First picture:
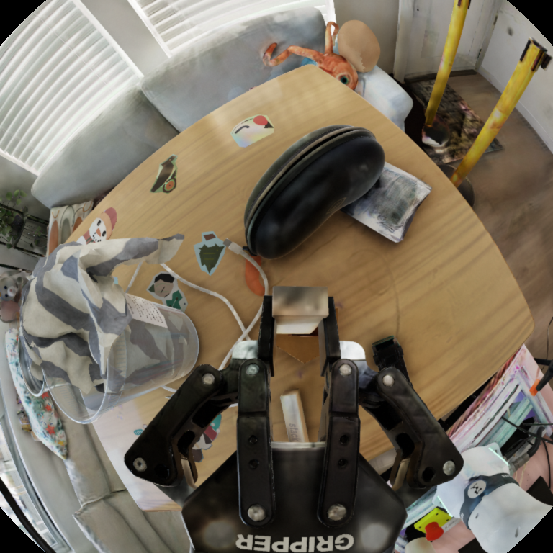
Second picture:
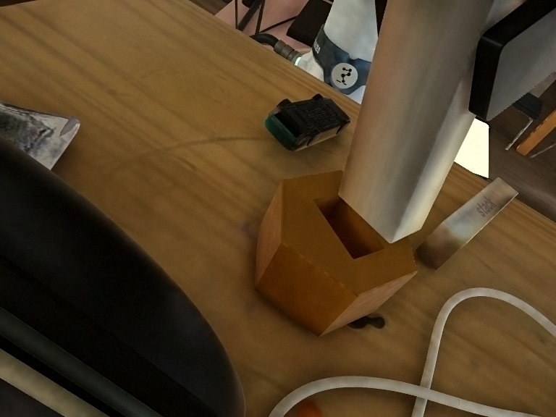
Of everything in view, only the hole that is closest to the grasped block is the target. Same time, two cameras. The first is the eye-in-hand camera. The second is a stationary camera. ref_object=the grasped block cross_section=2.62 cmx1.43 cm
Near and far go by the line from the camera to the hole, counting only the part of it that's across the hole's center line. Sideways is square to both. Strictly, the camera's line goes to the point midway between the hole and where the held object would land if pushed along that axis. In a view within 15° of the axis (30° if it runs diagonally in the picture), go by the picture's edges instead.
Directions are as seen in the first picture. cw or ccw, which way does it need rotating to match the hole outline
cw
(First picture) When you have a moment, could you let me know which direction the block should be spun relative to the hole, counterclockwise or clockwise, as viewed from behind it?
Clockwise
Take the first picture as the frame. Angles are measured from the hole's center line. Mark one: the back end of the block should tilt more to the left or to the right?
left
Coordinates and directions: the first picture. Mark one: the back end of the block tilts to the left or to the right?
right
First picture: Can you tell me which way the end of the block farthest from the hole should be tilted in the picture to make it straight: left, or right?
Left
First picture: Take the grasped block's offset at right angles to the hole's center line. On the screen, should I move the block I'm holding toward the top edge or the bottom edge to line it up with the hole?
bottom
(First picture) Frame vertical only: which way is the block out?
Toward the top
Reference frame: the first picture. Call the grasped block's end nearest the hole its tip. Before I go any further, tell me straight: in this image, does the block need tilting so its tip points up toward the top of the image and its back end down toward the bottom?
Yes
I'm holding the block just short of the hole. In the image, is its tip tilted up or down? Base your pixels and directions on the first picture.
Down
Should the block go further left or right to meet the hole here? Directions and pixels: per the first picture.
right
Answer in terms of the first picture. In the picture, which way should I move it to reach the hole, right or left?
right
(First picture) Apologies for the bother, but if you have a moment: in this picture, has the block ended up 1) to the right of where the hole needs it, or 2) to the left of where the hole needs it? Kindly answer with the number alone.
2
